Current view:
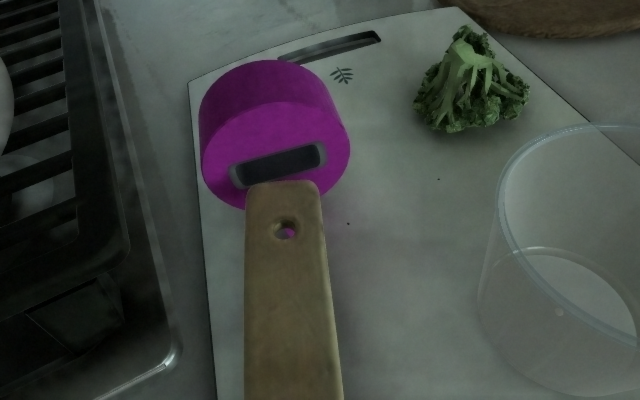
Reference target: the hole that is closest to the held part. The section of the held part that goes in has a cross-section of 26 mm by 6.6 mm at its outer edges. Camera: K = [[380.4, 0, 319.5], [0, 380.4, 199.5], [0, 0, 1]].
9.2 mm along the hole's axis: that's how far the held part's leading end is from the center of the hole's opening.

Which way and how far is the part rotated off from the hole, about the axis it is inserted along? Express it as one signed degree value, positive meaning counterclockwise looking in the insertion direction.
-7°
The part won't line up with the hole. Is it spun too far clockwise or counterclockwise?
It's spun 7° too far clockwise.
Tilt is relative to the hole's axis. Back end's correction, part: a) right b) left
a
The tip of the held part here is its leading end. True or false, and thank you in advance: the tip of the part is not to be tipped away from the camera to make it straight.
False
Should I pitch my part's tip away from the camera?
Yes.
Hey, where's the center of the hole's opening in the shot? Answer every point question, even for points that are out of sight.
[278, 165]
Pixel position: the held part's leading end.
[282, 183]
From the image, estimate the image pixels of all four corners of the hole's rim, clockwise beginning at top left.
[232, 166], [317, 142], [321, 165], [242, 187]
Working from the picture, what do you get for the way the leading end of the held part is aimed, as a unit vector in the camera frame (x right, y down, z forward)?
[-0.09, -0.84, 0.54]
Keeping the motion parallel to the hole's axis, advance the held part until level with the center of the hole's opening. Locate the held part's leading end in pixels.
[278, 165]
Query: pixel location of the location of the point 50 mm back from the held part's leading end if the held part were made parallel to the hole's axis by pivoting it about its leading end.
[313, 314]
